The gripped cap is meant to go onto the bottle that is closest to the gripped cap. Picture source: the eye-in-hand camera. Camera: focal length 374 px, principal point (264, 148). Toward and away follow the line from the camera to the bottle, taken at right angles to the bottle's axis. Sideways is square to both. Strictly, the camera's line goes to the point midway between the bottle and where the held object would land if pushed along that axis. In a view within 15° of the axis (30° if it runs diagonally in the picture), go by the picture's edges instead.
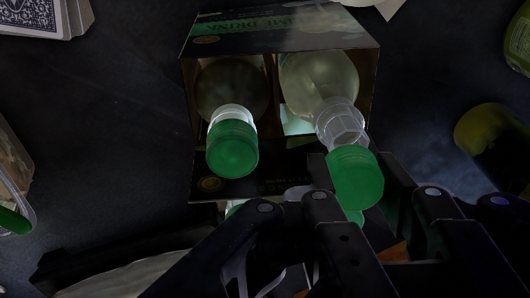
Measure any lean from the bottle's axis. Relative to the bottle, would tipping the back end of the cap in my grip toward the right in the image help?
Yes
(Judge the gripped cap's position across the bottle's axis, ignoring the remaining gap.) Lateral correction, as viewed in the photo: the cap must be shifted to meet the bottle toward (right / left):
Right
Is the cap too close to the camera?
No.
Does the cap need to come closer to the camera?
Yes.
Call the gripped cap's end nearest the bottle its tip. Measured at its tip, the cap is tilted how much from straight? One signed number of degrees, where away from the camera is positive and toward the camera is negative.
+8°
